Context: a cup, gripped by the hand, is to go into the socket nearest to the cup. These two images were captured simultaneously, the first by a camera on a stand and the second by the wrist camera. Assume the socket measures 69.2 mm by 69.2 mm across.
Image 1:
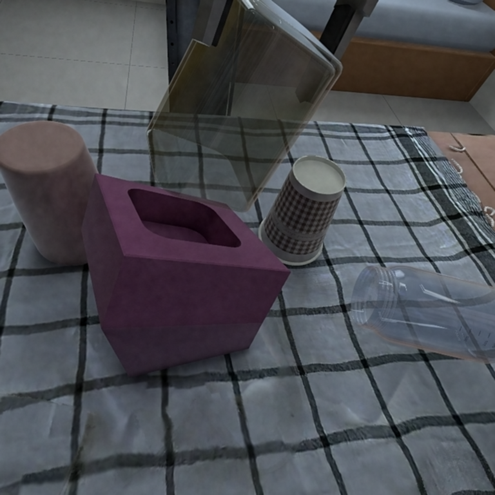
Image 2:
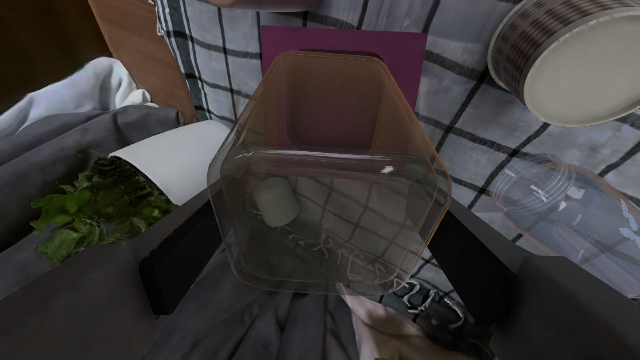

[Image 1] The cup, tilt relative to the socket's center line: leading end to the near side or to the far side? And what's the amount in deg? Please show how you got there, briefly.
If it were straight, the cup would be seen about 77° from end-on
It's seen about 61° from end-on
Its tail end leans 77 - 61 = 16° to the near side, so its leading end points to the far side
Final answer: 16° to the far side
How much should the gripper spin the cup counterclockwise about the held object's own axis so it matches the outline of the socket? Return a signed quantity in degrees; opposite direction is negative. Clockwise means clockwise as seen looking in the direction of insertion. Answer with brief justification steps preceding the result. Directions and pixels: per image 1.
Across its leading end, its midline runs from (149, 154) to (240, 183)
Matched to the socket, that would run from (149, 155) to (240, 182)
So it's rolled about 1° clockwise
Final answer: +1
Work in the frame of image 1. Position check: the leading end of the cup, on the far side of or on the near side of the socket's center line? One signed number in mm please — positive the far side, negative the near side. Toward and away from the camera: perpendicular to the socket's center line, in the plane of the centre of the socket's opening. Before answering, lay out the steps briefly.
Leading end at (199, 170), socket at (185, 216)
Gap along the axis ≈ 35.5 mm
Pushed straight in, it lands at (180, 219)
Its miss has a component of 4.2 px to the near side
Scale that way ≈ 0.54 px/mm
Offset = 4.2 / 0.54 = 7.8 mm
Final answer: -7.8
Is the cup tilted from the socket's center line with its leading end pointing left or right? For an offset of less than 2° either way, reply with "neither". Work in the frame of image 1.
left
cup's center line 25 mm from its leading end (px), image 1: (218, 137)
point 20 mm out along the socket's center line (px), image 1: (195, 190)
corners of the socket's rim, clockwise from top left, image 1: (123, 185), (209, 204), (248, 249), (148, 235)
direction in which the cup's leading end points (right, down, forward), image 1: [-0.53, 0.62, 0.57]
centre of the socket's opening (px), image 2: (334, 104)
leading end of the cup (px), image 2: (326, 114)
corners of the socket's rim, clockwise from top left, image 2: (286, 47), (389, 52), (376, 153), (286, 149)
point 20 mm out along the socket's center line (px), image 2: (335, 104)
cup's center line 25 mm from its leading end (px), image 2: (326, 133)
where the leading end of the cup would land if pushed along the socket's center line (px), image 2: (326, 112)
